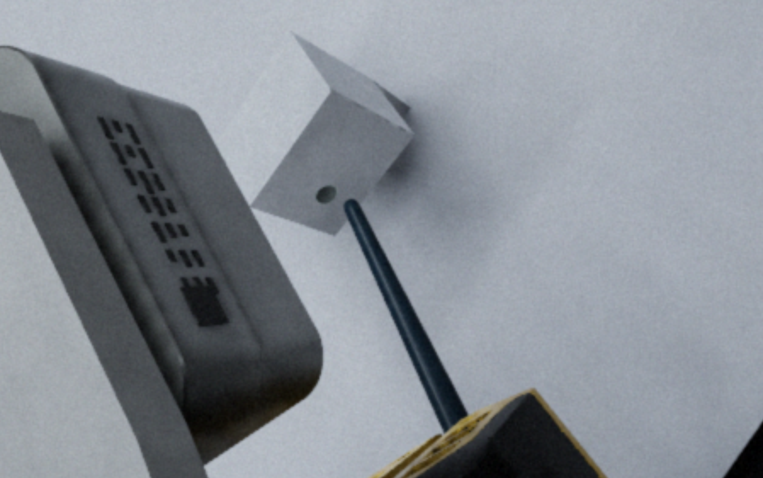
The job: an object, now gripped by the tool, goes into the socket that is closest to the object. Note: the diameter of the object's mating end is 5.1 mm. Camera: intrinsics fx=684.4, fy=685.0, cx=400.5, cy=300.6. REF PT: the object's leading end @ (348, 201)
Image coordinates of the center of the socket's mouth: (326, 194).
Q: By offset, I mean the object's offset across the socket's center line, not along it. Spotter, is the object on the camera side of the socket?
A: Yes

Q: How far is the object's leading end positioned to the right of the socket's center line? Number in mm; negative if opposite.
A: 4.4

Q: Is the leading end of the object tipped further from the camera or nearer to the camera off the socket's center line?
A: nearer

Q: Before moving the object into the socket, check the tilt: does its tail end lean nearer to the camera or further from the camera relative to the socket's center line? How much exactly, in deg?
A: 14° further

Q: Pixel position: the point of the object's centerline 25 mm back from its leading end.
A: (385, 276)

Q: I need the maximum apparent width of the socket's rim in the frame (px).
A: 22

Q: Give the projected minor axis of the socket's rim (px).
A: 16

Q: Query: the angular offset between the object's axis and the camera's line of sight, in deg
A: 60

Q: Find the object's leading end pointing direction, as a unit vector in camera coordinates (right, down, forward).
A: [-0.41, -0.84, 0.36]

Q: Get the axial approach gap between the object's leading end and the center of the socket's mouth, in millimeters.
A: 9.2

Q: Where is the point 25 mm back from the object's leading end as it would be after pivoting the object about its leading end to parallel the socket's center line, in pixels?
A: (386, 262)

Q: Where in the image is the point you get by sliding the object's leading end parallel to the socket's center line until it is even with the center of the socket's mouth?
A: (336, 180)
